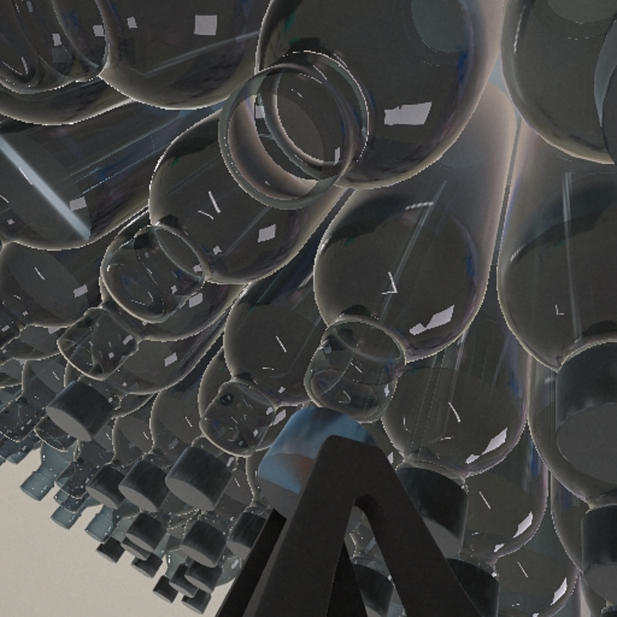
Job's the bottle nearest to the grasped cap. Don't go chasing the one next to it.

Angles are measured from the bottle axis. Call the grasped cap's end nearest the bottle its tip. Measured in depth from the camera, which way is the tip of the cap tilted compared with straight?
Away from the camera

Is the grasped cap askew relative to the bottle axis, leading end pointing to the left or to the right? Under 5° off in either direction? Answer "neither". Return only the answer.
neither

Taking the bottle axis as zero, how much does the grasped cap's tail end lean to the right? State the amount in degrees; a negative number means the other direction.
-4

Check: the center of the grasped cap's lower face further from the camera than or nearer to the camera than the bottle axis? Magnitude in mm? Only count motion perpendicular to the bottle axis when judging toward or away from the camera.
8 mm further
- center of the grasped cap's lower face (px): [332, 447]
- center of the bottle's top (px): [343, 394]
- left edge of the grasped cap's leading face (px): [287, 422]
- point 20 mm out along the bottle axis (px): [316, 455]
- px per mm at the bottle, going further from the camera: 2.1
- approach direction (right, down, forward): [0.39, -0.62, 0.68]
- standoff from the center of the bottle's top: 11 mm
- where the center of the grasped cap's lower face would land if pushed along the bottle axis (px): [346, 414]
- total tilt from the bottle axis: 10°
